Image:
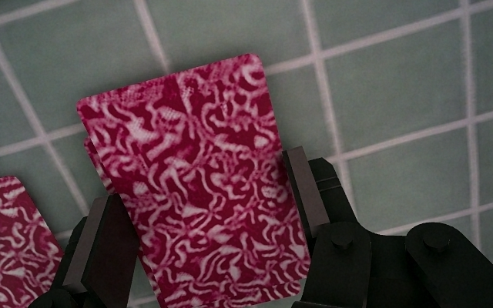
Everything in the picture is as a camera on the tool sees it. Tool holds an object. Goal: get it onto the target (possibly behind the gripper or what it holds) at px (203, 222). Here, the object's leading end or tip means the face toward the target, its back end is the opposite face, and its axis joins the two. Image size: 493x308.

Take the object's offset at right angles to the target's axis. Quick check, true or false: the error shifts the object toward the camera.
True
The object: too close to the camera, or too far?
Too close
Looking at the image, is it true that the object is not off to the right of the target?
No
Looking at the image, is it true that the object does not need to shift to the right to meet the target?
Yes
